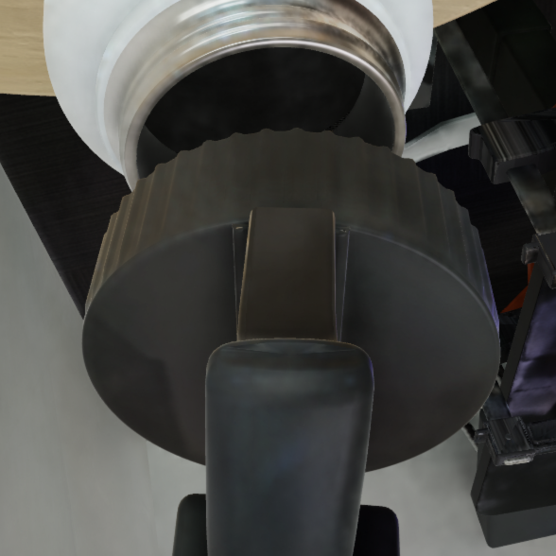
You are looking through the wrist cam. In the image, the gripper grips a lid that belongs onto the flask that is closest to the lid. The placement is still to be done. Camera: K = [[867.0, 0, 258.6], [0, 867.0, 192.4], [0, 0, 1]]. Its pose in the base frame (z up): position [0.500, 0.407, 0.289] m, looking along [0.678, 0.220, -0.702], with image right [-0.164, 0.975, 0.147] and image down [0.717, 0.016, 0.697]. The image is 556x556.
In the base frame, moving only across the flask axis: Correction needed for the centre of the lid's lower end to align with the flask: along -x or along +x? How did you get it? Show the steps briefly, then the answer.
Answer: Move right ≈ 0.9 mm, along [-0.33, 0.94, 0.00]
Move to the far side ≈ -2.2 mm, along [0.94, 0.33, 0.00]
x: 0.9 × -0.33 + -2.2 × 0.94 = -2.4 mm
Answer: -x
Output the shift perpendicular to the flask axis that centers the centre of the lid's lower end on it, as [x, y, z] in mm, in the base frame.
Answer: [-2.3, 0.1, 0.0]
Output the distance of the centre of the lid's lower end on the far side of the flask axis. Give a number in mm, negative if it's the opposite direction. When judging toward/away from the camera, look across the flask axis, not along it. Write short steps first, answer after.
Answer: Leading end at (290, 277), flask at (268, 157)
Gap along the axis ≈ 29.9 mm
Pushed straight on, it lands at (265, 166)
Its miss has a component of 7.7 px to the far side
Scale that way ≈ 3.56 px/mm
Offset = 7.7 / 3.56 = 2.2 mm
Answer: 2.2
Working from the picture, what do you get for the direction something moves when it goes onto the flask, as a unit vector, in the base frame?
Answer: [0.00, 0.00, -1.00]
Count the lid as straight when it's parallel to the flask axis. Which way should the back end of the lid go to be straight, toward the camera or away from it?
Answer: Away from the camera, by 5°.
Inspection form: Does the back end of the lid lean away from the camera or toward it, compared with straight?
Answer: The back end leans 5° toward the camera.
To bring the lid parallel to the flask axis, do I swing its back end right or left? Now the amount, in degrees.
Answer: right, 10 degrees
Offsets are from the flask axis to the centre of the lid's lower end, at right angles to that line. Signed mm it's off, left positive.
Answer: 0.9 mm
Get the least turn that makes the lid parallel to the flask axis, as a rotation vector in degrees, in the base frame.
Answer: [-12, 2, 0]
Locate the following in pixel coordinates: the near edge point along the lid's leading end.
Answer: (259, 127)
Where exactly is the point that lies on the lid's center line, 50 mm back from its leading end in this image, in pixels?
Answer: (283, 544)
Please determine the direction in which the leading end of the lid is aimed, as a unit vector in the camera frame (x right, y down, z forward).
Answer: [0.05, -0.66, 0.75]
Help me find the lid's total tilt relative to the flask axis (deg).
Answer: 12 degrees
